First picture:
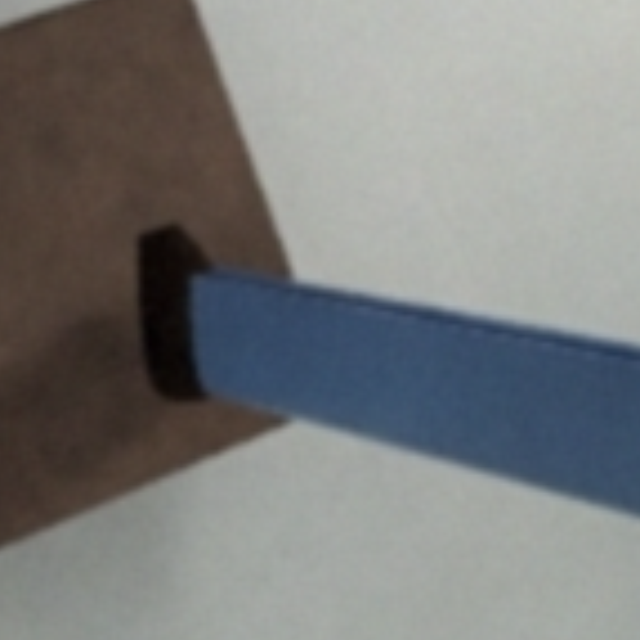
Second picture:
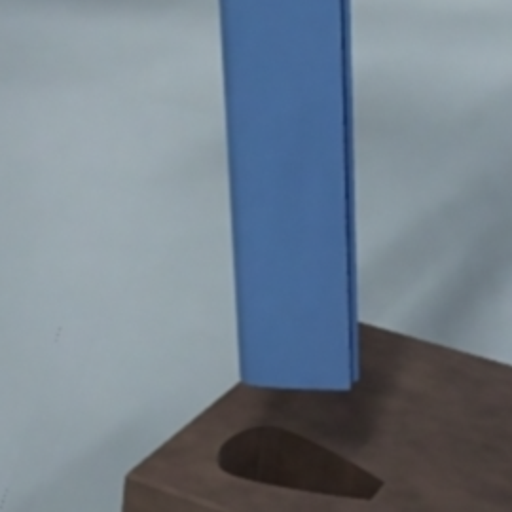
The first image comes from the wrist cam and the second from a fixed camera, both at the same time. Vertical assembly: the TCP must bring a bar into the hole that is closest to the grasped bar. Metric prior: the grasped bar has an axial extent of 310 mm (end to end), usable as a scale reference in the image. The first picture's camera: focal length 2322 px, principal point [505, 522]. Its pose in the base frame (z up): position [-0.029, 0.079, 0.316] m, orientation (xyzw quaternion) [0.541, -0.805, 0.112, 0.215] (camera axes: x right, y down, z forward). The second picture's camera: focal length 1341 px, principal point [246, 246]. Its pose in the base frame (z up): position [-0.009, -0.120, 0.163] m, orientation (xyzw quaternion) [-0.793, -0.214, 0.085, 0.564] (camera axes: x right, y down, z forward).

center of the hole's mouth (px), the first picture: [188, 312]
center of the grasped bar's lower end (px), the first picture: [222, 332]
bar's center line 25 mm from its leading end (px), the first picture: [347, 362]
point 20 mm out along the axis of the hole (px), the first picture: [262, 306]
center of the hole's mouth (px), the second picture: [300, 465]
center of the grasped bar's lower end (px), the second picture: [298, 375]
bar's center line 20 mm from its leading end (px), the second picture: [291, 195]
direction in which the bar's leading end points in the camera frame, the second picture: [0.05, 0.94, 0.33]
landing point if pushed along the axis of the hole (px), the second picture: [287, 456]
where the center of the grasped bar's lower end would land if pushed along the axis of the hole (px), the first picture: [187, 334]
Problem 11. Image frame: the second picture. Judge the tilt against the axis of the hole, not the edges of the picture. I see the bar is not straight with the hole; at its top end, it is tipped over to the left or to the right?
It is tipped to the left.
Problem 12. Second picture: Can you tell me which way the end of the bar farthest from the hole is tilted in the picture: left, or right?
Left
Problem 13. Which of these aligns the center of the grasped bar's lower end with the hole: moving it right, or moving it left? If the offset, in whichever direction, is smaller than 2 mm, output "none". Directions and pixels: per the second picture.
none
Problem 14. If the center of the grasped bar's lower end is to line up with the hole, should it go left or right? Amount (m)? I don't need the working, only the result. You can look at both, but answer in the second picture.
0.0015 m right
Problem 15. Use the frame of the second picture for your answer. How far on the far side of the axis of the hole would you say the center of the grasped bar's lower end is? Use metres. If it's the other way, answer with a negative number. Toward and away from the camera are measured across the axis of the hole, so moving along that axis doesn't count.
0.0016
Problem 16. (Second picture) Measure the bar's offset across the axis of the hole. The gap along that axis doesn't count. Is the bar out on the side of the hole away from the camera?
Yes
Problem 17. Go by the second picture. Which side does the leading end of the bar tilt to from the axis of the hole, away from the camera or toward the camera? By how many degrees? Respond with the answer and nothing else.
1° toward
